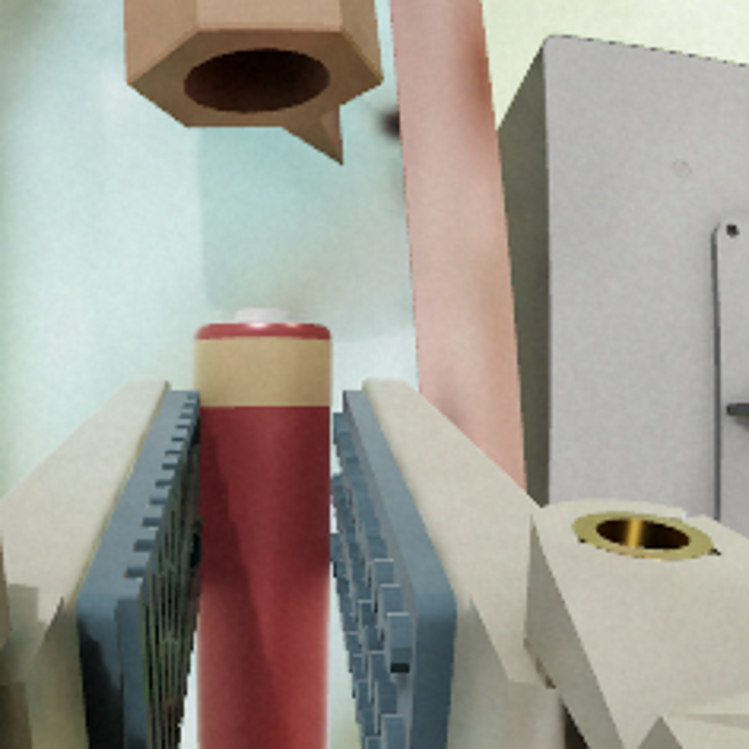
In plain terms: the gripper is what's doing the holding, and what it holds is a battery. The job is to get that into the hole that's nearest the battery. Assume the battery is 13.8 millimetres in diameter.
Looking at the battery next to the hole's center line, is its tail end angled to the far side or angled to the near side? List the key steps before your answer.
If it were straight, the battery would be seen about 75° from end-on
It's seen about 85° from end-on
Its tail end leans 85 - 75 = 10° to the far side, so its leading end points to the near side
Answer: far side
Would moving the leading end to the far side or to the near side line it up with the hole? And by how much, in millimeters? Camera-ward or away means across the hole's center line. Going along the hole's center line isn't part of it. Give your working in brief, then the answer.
Leading end at x=262, y=310, hole at x=256, y=82
Gap along the axis ≈ 23.7 mm
Pushed straight in, it lands at x=248, y=99
Its miss has a component of 15.9 px to the far side
Scale that way ≈ 4.17 px/mm
Offset = 15.9 / 4.17 = 3.8 mm
Answer: near side, 3.8 mm
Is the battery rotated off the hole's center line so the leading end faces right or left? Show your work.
Leading end at x=262, y=310
30 mm back along its center line: x=262, y=606
If it were straight, that would be at x=282, y=611
The difference has a component of 20.7 px left
At about 9.99 px/mm, that's 20.7 / 9.99 = 2.1 mm
Its tail end leans asin(2.1 / 30) = 4° that way, so its leading end points right
Answer: right
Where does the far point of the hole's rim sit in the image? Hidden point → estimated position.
x=258, y=113
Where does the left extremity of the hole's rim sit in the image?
x=182, y=88
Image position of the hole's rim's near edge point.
x=254, y=48
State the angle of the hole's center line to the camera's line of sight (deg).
63°
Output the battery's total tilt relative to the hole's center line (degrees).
11°
